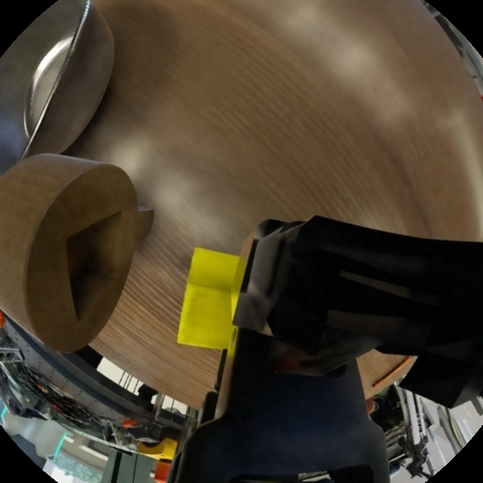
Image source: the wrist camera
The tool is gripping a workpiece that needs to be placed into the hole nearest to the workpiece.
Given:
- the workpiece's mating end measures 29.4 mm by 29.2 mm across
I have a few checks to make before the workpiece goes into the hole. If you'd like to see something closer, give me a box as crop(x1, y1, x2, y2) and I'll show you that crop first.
crop(30, 110, 280, 360)
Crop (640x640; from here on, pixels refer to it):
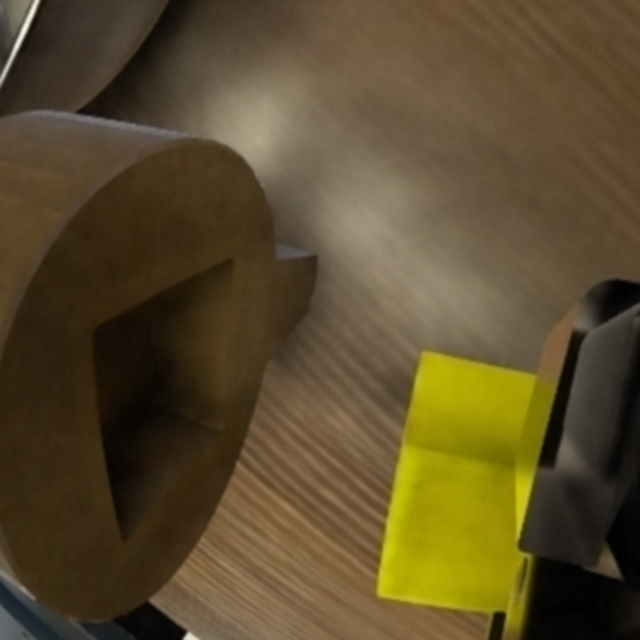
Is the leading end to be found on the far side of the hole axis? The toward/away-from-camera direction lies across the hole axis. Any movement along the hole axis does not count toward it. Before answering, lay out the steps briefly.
Leading end at [396, 469], hole at [172, 393]
Gap along the axis ≈ 30.8 mm
Pushed straight in, it lands at [223, 410]
Its miss has a component of 53.6 px to the far side
Scale that way ≈ 2.91 px/mm
Offset = 53.6 / 2.91 = 18.4 mm
=> yes
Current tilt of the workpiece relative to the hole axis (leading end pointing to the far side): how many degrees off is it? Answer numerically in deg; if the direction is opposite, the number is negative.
-5
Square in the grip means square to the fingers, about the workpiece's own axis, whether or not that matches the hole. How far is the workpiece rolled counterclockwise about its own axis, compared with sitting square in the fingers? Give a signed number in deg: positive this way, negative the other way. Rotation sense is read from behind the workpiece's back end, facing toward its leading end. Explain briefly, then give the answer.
Across its leading end, its midline runs from [384, 534] to [412, 389]
Square in the fingers, that would run from [384, 533] to [412, 390]
So it's rolled about 1° clockwise
=> -1
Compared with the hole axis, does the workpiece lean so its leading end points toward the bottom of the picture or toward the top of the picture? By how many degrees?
down, 5 degrees
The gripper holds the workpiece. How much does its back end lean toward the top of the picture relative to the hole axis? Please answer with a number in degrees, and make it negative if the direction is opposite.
5
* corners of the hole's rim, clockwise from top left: [90, 329], [234, 255], [225, 429], [123, 545]
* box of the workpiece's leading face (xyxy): [374, 347, 422, 598]
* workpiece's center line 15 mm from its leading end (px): [489, 487]
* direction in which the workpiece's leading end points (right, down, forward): [-0.95, -0.23, -0.21]
